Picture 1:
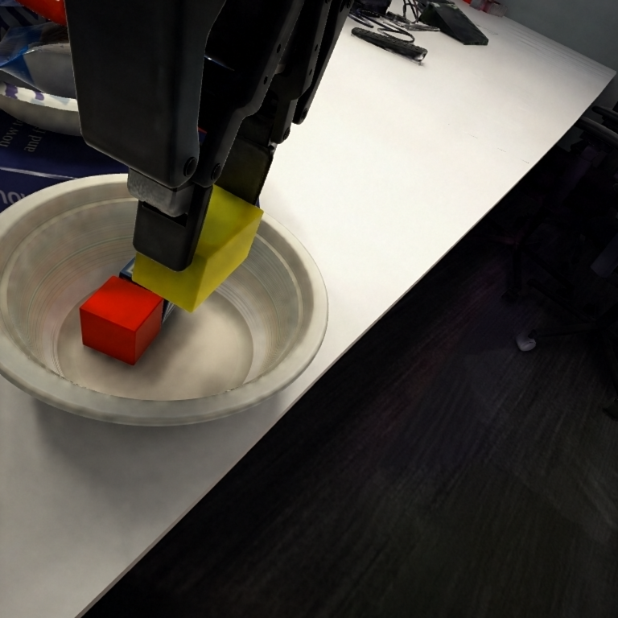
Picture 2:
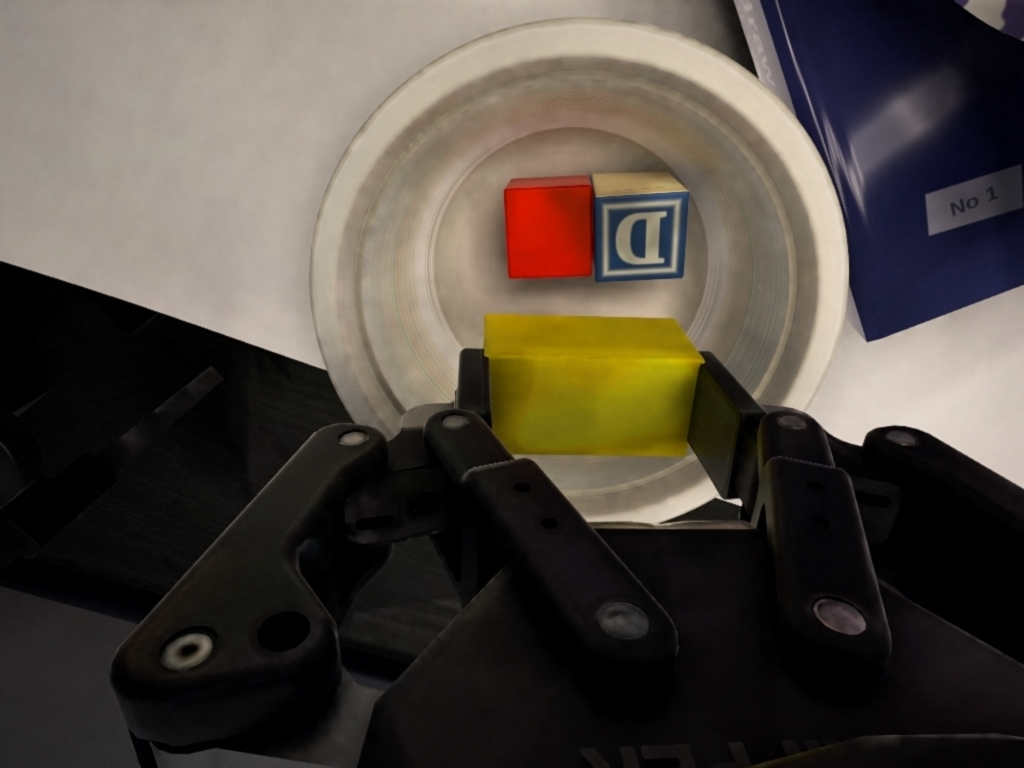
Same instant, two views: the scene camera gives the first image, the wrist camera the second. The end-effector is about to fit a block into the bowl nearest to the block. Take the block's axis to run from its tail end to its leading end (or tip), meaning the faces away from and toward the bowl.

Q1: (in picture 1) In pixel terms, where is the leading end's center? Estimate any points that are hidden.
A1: (195, 267)
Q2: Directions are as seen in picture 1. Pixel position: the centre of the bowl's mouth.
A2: (170, 269)
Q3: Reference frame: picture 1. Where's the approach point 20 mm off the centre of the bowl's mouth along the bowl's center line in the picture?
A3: (174, 235)
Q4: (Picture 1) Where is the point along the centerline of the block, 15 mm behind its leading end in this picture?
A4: (202, 242)
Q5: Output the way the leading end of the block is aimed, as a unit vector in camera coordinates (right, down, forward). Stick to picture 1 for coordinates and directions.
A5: [-0.38, 0.70, 0.60]
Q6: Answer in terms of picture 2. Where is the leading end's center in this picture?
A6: (576, 360)
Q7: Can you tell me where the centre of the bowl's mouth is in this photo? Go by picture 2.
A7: (568, 320)
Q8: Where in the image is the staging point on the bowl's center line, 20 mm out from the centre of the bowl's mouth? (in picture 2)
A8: (569, 344)
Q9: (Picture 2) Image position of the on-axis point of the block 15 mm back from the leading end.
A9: (582, 384)
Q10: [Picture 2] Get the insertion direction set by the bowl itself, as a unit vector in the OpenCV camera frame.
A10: [0.07, -0.41, 0.91]
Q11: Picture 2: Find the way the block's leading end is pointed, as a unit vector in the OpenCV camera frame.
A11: [-0.03, -0.46, 0.89]
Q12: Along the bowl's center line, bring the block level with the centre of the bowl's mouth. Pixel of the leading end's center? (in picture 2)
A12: (575, 354)
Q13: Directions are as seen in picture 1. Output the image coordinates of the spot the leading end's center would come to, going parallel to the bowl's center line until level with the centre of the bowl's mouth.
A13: (193, 276)
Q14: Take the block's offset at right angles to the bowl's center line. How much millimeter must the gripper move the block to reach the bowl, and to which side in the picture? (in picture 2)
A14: 2 mm to the left
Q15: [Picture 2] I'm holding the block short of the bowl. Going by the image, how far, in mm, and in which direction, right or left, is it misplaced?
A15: 2 mm, right
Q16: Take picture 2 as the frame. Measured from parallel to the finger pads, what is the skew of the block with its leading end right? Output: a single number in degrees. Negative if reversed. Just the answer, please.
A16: +1
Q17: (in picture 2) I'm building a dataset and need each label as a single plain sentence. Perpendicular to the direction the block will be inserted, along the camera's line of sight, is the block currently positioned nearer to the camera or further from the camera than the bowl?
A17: It is positioned further from the camera.
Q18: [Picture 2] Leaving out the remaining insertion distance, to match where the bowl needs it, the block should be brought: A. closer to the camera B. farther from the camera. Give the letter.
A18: A
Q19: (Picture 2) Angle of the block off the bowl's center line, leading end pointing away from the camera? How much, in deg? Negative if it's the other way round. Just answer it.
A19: -3
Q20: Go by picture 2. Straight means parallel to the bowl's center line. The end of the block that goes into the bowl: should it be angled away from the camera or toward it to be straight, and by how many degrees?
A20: Away from the camera, 3°
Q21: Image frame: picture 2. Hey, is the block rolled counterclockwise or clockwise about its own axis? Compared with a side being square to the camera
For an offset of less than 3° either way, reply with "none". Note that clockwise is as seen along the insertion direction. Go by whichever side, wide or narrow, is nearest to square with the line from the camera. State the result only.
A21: clockwise
